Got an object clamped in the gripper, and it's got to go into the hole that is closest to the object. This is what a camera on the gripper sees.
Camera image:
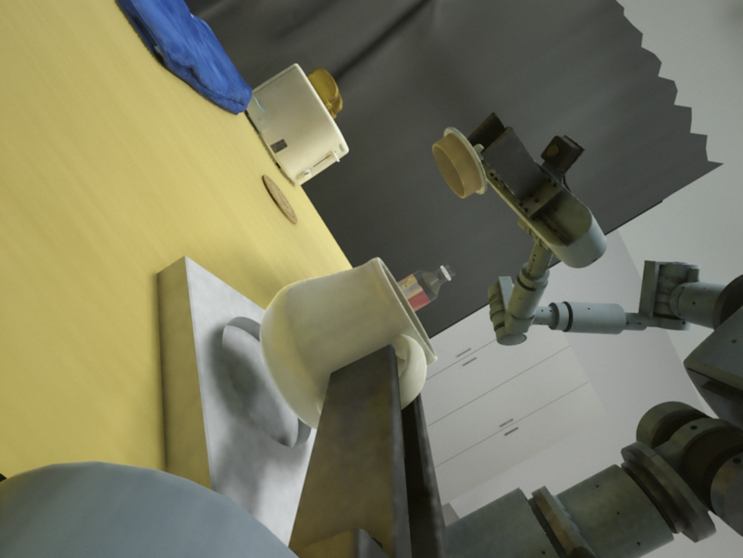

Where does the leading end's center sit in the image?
(296, 371)
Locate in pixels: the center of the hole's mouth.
(271, 377)
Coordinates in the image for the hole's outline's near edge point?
(238, 396)
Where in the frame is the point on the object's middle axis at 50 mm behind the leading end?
(373, 326)
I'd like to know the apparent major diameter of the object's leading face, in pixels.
122 px
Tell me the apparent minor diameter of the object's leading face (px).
50 px
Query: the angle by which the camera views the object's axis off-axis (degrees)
67°
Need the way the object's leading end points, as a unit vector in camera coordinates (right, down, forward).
[-0.86, 0.51, 0.11]
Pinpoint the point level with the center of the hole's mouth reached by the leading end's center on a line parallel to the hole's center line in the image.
(266, 388)
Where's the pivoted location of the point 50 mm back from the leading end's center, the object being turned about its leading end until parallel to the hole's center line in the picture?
(373, 324)
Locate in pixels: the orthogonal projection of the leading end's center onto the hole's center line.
(299, 361)
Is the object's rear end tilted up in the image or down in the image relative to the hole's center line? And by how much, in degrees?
Down, 1°
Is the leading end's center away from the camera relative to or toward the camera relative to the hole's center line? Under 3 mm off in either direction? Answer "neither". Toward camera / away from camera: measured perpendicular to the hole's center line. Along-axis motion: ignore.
Toward
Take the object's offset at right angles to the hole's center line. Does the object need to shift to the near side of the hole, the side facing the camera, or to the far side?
far
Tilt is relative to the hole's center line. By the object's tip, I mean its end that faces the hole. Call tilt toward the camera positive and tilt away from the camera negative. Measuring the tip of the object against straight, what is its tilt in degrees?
-2°
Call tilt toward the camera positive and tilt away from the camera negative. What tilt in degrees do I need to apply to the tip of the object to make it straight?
+2°
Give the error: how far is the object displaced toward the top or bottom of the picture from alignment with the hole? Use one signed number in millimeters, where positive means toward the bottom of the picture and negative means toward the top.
+4.0 mm
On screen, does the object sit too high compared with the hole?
No
